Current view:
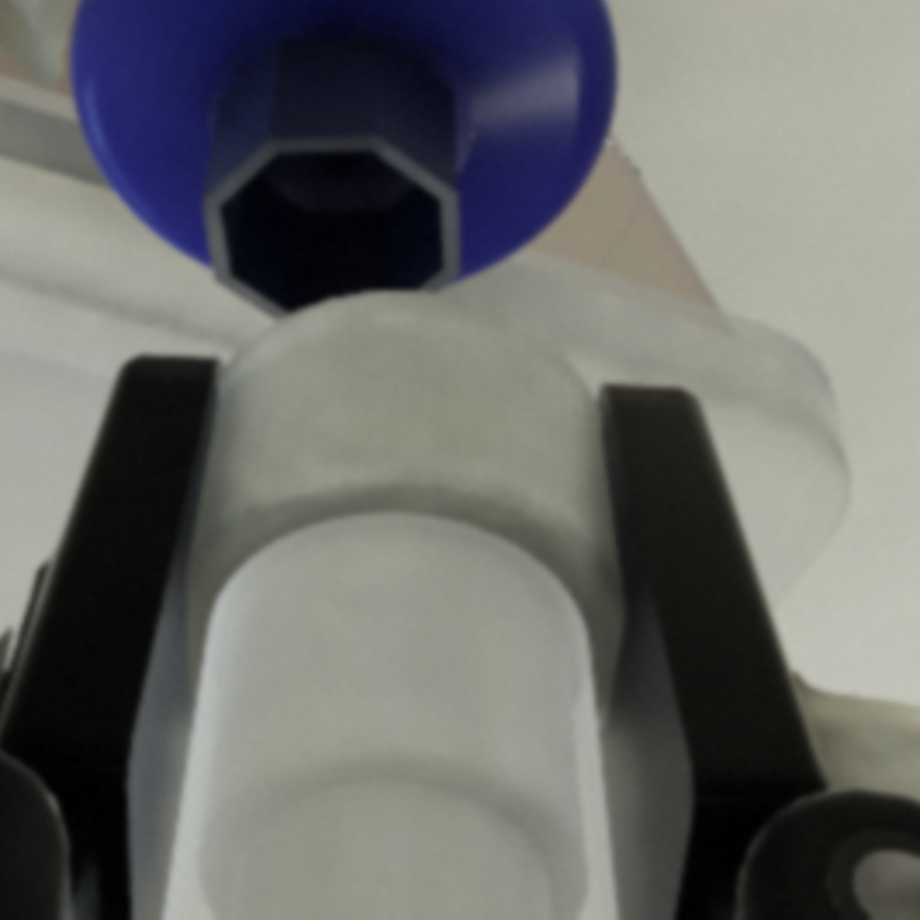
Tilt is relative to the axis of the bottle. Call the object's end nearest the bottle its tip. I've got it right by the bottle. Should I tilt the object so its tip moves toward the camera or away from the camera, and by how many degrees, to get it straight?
Tip toward the camera, 7°
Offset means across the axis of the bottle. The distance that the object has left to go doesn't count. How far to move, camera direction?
1.9 mm away from the camera.
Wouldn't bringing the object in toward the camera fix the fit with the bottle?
No
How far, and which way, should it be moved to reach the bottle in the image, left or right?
5.6 mm left
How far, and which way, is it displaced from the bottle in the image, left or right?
5.6 mm right
